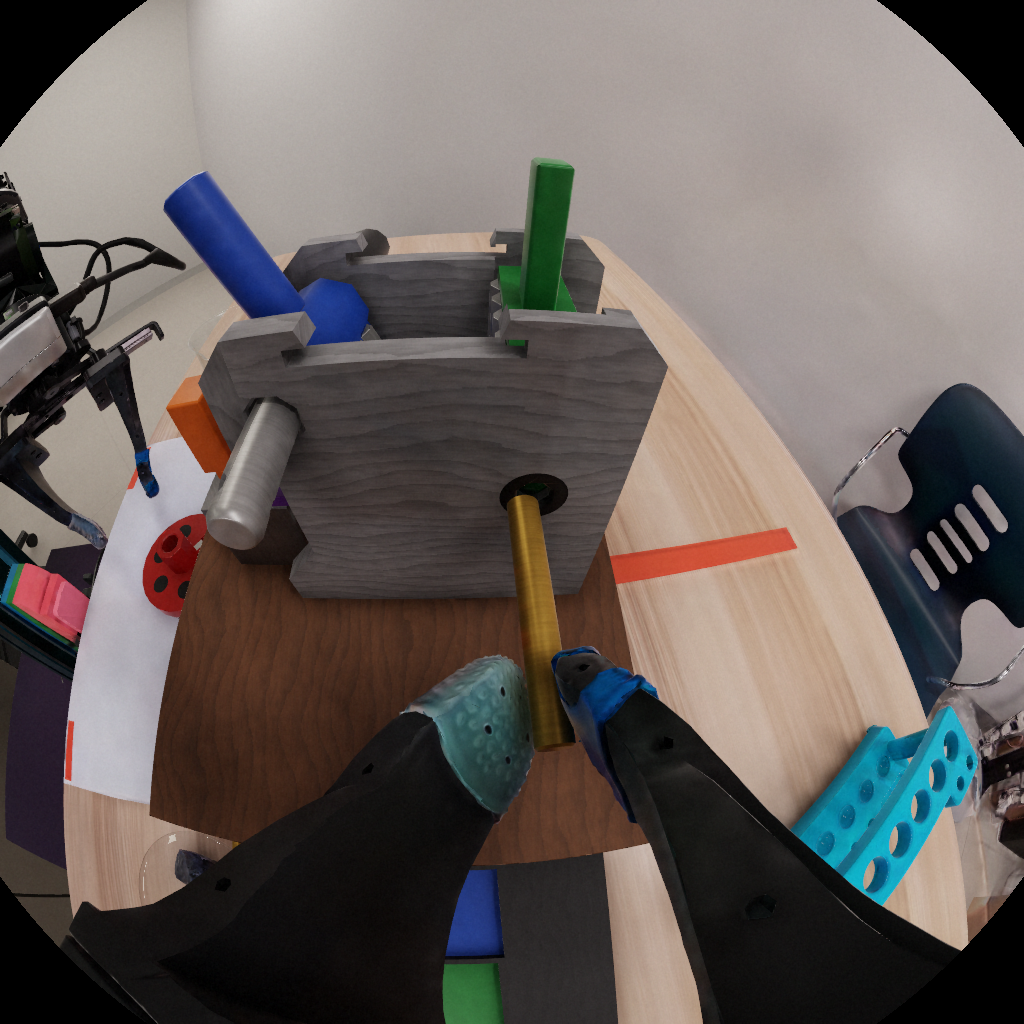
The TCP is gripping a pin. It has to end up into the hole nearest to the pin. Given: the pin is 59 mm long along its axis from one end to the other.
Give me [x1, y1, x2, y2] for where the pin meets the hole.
[430, 410, 630, 610]
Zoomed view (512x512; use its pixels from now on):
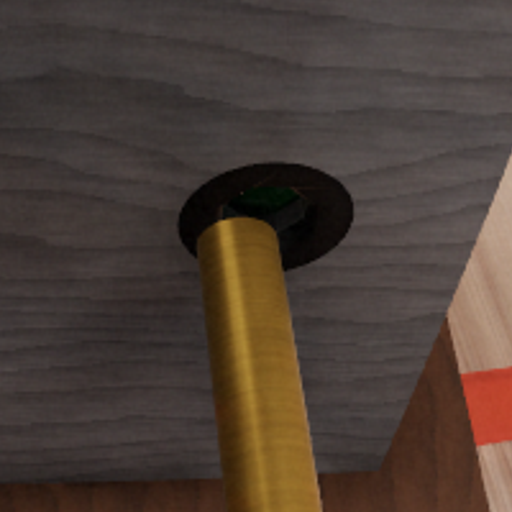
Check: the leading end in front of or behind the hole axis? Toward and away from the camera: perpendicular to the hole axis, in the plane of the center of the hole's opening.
In front
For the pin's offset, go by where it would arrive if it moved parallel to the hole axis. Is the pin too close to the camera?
Yes.
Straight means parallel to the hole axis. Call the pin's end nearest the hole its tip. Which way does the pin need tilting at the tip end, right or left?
Right
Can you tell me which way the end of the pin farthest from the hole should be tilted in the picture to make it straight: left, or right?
Left
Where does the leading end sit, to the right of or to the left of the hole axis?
Left
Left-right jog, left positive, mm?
-3.2 mm
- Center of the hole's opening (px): (266, 220)
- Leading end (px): (236, 239)
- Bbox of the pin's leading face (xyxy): [195, 212, 276, 264]
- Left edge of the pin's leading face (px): (196, 244)
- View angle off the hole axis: 51.7 degrees
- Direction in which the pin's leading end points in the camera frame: [-0.09, -0.79, 0.61]
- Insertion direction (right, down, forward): [-0.05, -0.80, 0.59]
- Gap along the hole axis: 0.0034 m
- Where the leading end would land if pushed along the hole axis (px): (234, 212)
